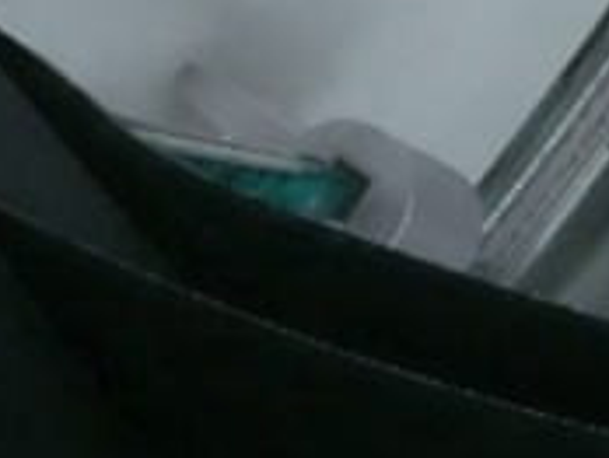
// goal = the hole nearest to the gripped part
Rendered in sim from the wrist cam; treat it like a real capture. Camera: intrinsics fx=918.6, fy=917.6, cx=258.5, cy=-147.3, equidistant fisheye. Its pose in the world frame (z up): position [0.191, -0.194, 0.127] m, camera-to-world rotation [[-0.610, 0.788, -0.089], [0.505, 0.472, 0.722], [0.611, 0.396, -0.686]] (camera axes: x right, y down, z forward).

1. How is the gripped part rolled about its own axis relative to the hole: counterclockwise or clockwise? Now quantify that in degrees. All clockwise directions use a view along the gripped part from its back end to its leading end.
Clockwise, 3°
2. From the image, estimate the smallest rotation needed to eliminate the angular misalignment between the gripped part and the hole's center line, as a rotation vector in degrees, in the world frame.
[8, 0, -3]
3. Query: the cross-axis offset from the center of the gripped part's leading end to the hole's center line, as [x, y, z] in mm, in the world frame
[-1.2, 0.0, 1.0]
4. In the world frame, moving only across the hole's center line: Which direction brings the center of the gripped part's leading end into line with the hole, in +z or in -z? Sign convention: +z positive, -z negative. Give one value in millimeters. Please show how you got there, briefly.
Move down in the image ≈ -0.8 mm, along [0.94, 0.00, 0.33]
Move away from the camera ≈ -1.3 mm, along [0.33, 0.00, -0.94]
z: -0.8 × 0.33 + -1.3 × -0.94 = 1.0 mm
Answer: 1.0
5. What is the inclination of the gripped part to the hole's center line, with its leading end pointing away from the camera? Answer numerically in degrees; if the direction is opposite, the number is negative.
7
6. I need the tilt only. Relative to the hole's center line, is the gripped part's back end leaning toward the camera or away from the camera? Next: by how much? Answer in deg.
Toward, 7°
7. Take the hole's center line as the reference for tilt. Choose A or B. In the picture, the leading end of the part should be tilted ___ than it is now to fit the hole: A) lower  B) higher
A
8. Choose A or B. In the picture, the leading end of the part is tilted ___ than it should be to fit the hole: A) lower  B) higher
B
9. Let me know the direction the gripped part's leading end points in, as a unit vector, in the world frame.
[-0.05, 0.99, -0.15]
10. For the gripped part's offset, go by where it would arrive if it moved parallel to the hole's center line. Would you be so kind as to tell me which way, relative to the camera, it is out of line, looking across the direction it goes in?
Away from the camera
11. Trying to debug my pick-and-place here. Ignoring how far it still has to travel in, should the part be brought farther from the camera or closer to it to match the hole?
Closer
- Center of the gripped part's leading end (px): (322, 195)
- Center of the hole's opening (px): (336, 195)
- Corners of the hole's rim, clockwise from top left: (337, 154), (374, 181), (334, 237), (298, 209)
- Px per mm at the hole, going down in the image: 5.3
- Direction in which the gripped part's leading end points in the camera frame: [0.44, 0.37, 0.82]
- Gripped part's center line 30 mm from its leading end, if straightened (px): (237, 163)
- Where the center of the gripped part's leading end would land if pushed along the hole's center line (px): (328, 197)
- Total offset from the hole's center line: 1.5 mm
